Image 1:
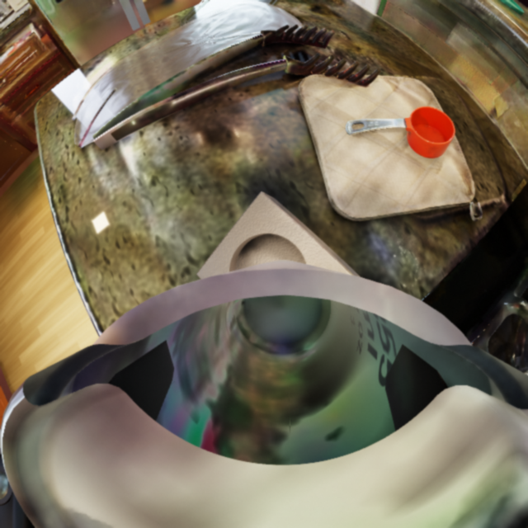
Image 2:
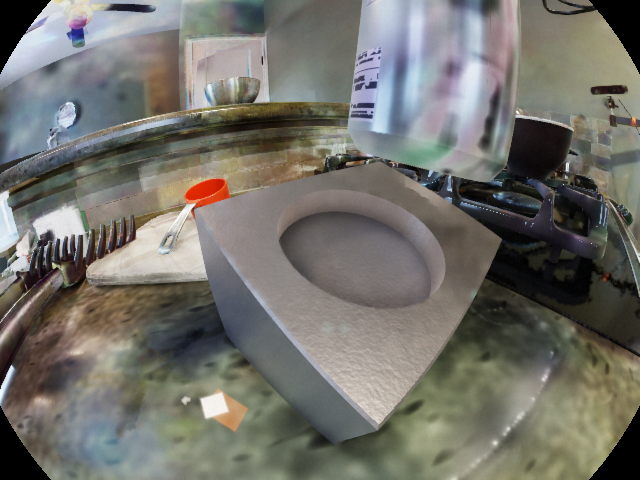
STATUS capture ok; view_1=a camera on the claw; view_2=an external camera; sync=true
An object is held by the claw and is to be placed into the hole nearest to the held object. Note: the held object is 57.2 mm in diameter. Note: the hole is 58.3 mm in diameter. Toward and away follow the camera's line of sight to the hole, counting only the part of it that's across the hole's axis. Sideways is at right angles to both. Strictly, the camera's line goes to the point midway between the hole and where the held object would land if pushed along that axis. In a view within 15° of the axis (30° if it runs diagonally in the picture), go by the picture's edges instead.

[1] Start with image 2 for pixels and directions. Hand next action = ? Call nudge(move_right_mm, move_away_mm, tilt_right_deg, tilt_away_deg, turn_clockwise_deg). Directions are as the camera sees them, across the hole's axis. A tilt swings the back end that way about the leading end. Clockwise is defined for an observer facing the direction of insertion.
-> nudge(-9.5, -21.5, 9, -11, 0)
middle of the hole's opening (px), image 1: [266, 274]
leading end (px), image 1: [282, 306]
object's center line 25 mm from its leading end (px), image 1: [282, 315]
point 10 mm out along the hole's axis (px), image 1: [262, 276]
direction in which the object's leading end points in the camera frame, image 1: [0.07, -0.02, 1.00]
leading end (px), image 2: [423, 162]
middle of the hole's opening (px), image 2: [366, 234]
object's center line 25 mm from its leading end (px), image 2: [435, 94]
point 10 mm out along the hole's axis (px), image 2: [375, 209]
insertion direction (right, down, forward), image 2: [-0.17, 0.75, 0.64]
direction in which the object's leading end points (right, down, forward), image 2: [-0.11, 0.89, 0.44]
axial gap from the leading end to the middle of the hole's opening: 23.8 mm
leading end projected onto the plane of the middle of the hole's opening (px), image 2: [402, 215]
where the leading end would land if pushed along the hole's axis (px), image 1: [290, 298]
